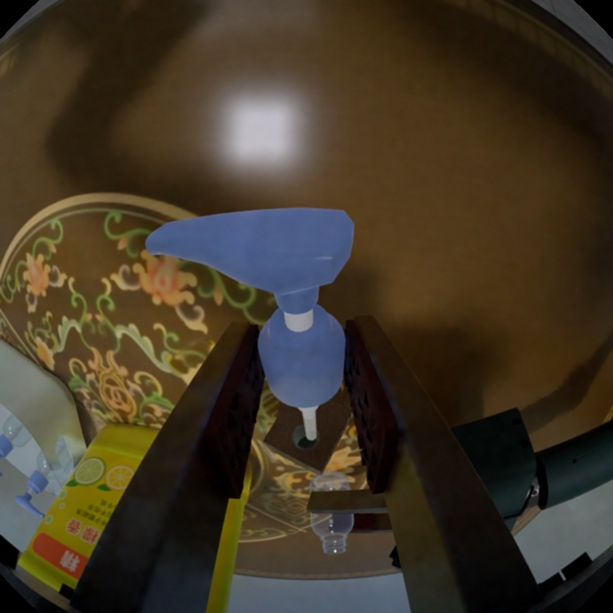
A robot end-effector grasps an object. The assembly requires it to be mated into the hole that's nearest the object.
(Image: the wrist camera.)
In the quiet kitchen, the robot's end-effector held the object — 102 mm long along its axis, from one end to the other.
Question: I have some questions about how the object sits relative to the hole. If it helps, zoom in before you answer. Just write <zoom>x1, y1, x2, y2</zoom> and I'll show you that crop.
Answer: <zoom>240, 380, 340, 480</zoom>
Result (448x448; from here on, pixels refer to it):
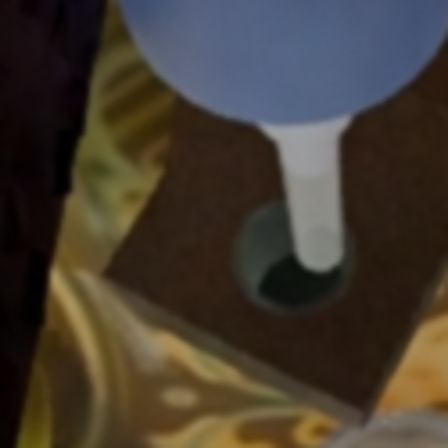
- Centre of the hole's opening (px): [294, 256]
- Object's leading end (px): [320, 248]
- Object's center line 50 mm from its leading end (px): [295, 24]
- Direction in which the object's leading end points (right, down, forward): [0.05, 0.68, 0.73]
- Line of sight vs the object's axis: 17°
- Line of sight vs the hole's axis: 12°

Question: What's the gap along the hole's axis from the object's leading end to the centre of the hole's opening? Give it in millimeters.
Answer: Unclear from nearly end-on: about 0 to 12 mm. A side view would help.
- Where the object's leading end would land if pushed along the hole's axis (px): [320, 250]

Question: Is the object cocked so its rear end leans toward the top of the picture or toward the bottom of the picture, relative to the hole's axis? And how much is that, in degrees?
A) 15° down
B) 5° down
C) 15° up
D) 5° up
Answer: D

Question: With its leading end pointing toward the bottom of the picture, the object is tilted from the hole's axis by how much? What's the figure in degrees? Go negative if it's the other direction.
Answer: +5

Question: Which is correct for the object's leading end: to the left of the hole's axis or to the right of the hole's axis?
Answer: Right

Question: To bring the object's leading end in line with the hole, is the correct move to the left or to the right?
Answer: Left
